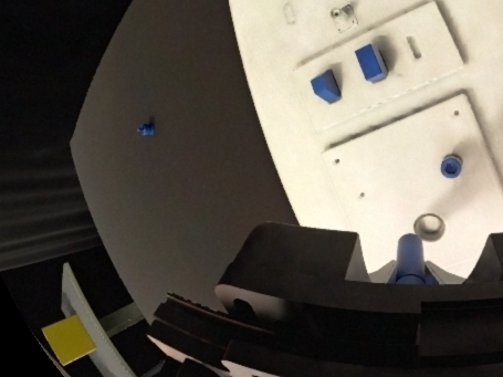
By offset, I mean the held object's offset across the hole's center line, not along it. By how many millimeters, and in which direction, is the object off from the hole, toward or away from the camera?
4.2 mm away from the camera
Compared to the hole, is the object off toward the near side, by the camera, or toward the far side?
Toward the far side, 4.2 mm.
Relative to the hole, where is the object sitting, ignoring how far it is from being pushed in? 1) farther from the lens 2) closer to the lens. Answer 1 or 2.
1
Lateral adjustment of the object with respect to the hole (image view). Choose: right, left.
Right
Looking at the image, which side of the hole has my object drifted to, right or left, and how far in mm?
Left, 8.5 mm
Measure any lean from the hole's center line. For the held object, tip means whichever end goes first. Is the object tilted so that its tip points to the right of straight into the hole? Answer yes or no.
no
